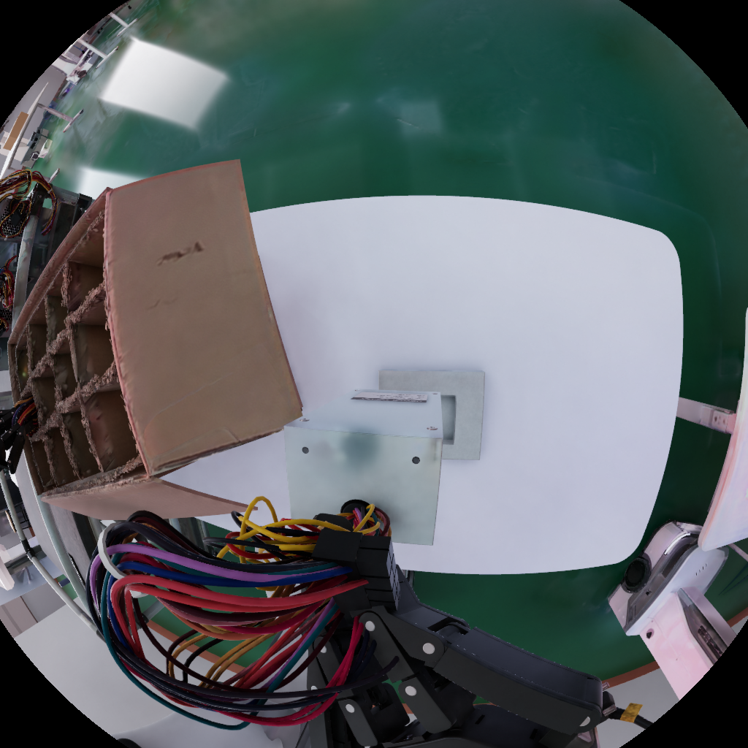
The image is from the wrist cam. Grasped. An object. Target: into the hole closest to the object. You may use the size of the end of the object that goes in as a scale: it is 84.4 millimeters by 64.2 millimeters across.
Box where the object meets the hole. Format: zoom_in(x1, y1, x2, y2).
zoom_in(80, 320, 470, 710)
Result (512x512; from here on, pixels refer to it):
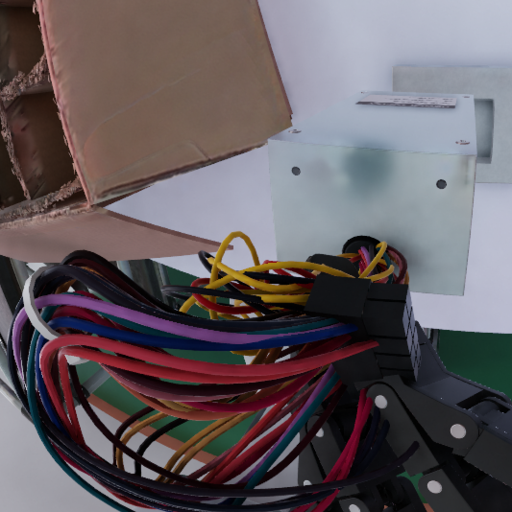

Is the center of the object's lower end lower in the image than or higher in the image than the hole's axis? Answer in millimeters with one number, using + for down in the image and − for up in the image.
-21.1

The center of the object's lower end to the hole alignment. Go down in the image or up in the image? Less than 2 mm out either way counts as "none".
down

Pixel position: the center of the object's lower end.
(415, 134)

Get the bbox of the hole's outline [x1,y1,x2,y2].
[406, 96, 494, 163]

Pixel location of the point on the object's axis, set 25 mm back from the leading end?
(411, 143)

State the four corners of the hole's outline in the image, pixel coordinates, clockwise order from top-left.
(407, 96), (494, 98), (491, 163), (406, 160)

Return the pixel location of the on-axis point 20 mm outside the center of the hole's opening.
(449, 135)

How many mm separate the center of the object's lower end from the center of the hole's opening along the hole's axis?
Unclear when looking along the axis: probably 68 to 110 mm. A look from the side would settle it.

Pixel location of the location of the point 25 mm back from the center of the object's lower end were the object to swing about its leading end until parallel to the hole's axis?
(411, 143)

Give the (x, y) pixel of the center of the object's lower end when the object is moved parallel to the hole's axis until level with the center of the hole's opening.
(428, 109)
